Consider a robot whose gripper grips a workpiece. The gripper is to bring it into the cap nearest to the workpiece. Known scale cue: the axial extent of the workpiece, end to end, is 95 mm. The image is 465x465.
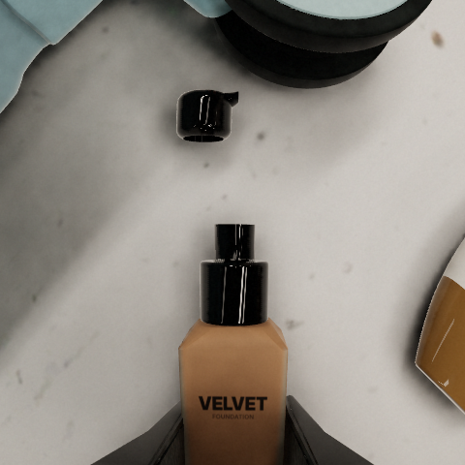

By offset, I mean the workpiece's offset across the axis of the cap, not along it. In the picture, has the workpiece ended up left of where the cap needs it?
No
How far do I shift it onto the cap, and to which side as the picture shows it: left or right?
9.2 mm to the left
